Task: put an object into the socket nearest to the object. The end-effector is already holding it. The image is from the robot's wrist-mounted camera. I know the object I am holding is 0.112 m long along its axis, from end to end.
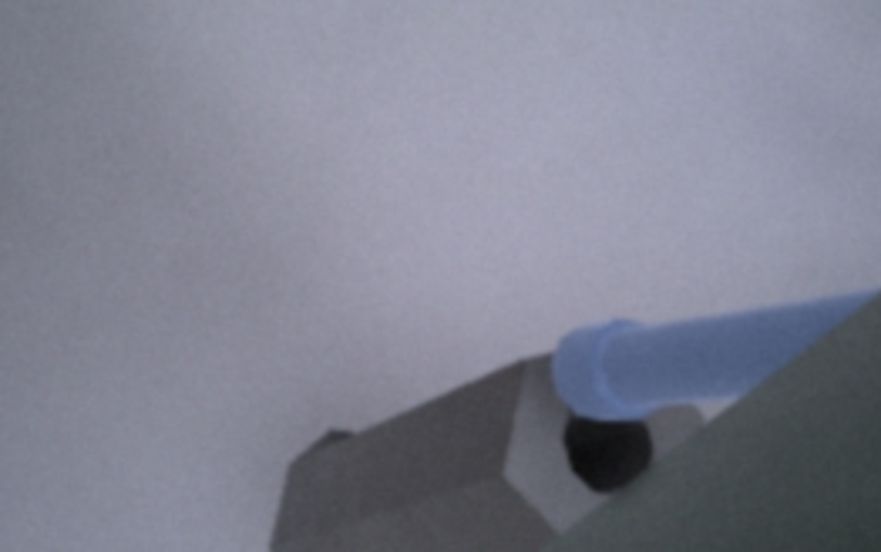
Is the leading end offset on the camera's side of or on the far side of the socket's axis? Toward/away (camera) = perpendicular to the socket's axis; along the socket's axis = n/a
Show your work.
Leading end at (589, 373), socket at (607, 445)
Gap along the axis ≈ 4.2 mm
Pushed straight in, it lands at (565, 382)
Its miss has a component of 18.3 px towards the camera
Scale that way ≈ 11.16 px/mm
Offset = 18.3 / 11.16 = 1.6 mm
Answer: camera's side
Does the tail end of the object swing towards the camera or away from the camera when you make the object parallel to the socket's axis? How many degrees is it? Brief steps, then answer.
Leading end at (589, 373)
30 mm back along its center line: (782, 350)
If it were straight, that would be at (807, 285)
The difference has a component of 42.8 px towards the camera
At about 13.39 px/mm, that's 42.8 / 13.39 = 3.2 mm
Its tail end leans asin(3.2 / 30) = 6° that way, so its leading end points away from the camera
Answer: 6° away
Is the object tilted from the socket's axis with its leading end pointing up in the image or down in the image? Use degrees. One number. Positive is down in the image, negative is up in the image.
-6
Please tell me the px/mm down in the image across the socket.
12.7
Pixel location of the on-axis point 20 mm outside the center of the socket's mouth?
(740, 404)
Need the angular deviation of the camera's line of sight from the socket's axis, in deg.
29
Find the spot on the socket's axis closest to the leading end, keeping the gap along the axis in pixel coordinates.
(632, 437)
